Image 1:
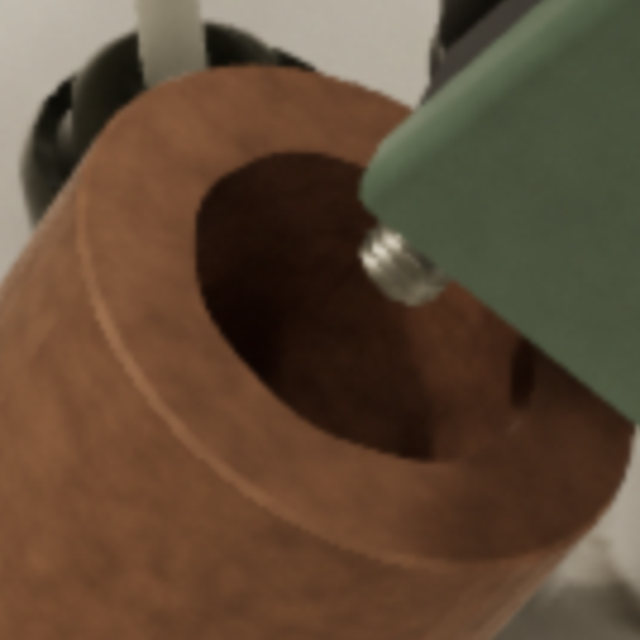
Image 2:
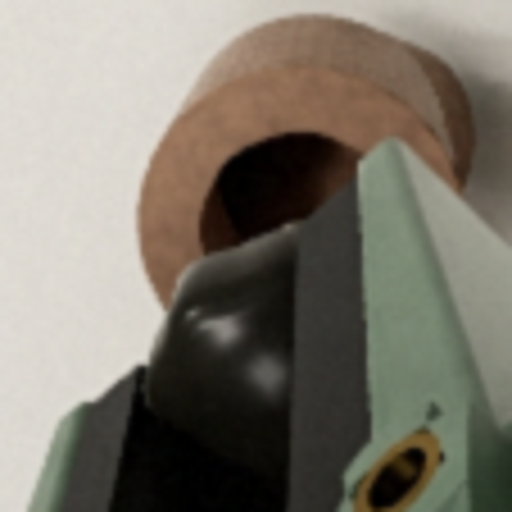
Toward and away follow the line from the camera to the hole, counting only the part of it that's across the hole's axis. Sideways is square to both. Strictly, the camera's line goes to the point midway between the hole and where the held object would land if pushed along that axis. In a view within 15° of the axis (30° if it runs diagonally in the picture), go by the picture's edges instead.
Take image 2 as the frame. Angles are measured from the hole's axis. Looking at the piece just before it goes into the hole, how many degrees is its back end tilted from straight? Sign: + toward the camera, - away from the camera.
-8.2°

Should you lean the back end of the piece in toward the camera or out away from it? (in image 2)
toward
